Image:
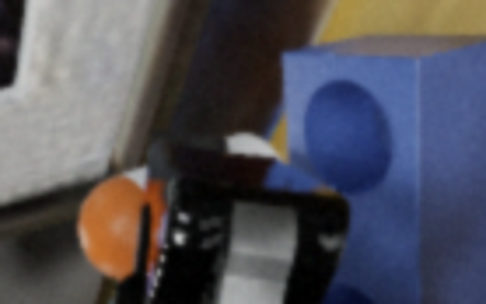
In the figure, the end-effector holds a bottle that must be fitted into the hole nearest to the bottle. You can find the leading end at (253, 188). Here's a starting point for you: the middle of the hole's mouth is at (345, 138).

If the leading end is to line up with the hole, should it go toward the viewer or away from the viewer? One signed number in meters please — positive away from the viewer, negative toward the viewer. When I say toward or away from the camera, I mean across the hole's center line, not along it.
-0.004
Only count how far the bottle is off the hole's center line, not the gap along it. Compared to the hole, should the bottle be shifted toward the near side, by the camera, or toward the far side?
Toward the near side, 4 mm.
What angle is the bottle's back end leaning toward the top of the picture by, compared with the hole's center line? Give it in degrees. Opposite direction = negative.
0
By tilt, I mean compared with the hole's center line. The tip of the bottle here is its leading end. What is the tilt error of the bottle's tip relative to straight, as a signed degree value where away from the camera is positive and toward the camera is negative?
+3°
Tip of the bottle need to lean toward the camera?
Yes
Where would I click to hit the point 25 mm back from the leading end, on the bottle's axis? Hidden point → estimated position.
(190, 208)
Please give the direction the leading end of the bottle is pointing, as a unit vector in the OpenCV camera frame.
[0.80, -0.24, 0.55]
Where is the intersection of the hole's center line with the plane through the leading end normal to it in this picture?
(255, 165)
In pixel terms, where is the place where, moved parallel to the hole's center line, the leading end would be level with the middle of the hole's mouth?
(342, 160)
